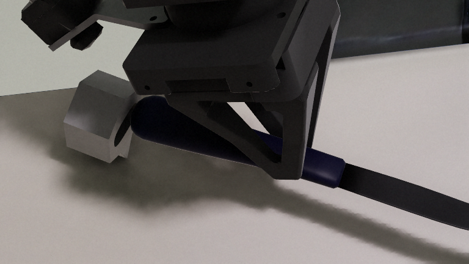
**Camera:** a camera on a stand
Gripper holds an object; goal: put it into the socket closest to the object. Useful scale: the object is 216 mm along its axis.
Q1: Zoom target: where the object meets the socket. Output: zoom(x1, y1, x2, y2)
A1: zoom(50, 10, 230, 190)
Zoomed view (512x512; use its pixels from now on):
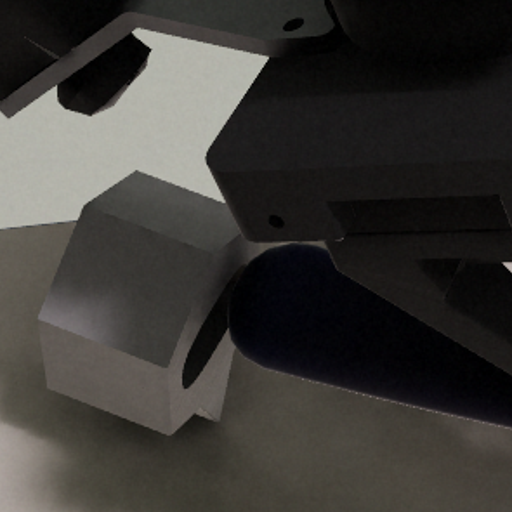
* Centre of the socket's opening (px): [215, 325]
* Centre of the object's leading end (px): [236, 290]
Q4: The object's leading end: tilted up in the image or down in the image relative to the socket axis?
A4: Down
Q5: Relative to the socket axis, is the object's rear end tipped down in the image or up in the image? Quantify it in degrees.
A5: 4 degrees up
